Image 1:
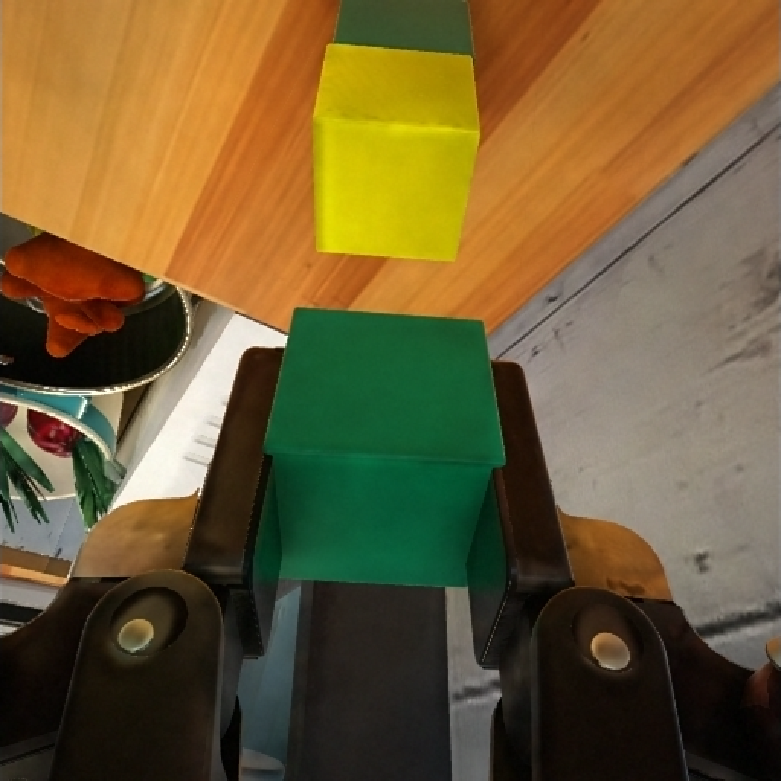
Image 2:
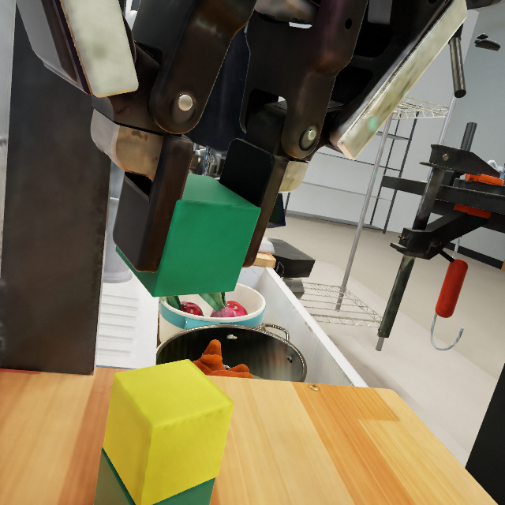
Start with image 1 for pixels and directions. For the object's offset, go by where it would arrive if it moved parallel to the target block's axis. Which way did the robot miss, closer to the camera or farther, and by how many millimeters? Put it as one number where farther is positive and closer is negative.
+10.5 mm

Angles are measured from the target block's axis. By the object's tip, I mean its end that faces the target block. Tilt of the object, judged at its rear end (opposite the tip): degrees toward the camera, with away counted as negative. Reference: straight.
9°

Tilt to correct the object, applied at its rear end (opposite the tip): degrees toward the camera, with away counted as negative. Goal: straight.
-9°

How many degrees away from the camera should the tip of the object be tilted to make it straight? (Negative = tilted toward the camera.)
-9°
